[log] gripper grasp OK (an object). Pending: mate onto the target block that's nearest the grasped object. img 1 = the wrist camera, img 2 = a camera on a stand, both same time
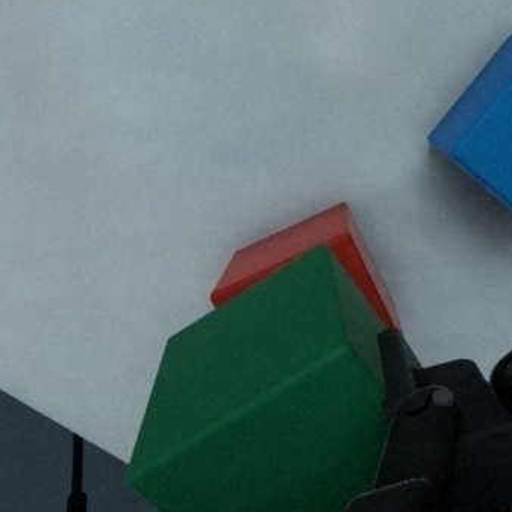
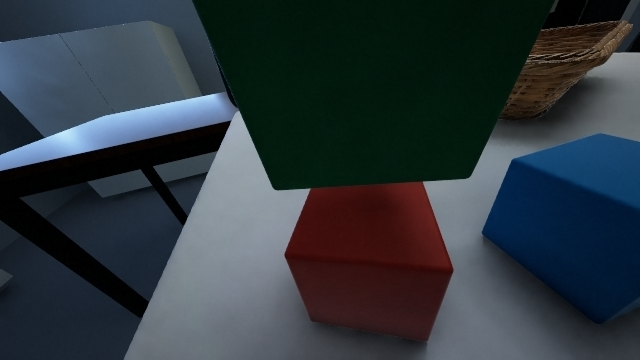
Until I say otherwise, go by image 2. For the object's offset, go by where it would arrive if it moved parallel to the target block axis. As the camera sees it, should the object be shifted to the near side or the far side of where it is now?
the near side

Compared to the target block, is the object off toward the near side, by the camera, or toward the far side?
Toward the far side, 6.2 mm.

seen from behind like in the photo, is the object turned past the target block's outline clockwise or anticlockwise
anticlockwise

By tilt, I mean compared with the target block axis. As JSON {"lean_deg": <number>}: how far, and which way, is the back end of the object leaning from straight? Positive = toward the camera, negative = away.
{"lean_deg": 9}

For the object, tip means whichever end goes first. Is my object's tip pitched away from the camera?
Yes.

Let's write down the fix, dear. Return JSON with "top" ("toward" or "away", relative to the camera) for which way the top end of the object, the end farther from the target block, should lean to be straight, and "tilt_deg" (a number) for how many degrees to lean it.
{"top": "away", "tilt_deg": 9}
